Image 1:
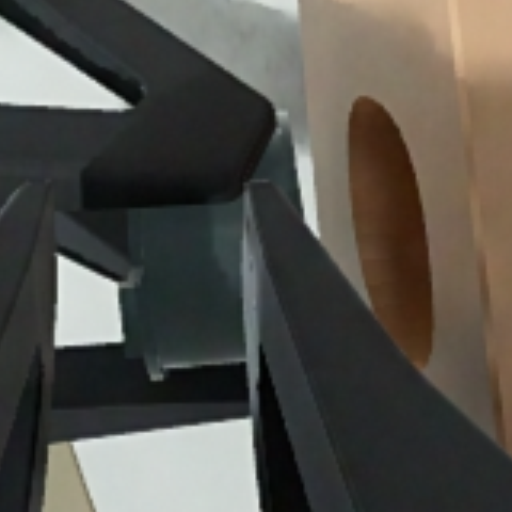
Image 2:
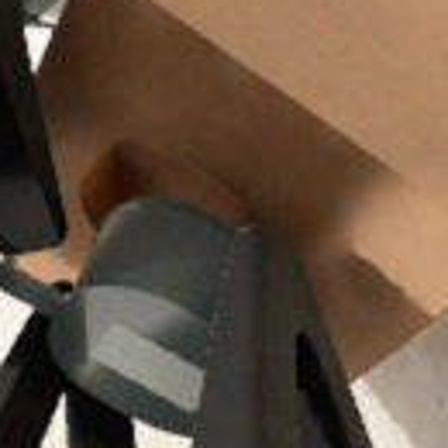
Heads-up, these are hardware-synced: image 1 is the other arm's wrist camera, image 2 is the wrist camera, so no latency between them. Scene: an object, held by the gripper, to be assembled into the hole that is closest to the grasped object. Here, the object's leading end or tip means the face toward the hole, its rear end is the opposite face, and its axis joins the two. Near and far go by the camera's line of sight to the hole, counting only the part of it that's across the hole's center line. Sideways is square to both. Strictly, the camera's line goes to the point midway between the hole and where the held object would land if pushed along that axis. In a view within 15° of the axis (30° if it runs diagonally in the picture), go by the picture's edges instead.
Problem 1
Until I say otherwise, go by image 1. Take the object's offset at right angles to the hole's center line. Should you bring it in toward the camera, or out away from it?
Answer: In toward the camera
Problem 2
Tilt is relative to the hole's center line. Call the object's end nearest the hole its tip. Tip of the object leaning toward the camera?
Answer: Yes
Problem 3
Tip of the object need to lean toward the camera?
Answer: No
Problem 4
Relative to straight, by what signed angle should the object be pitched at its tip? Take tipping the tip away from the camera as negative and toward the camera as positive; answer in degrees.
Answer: -8.6°
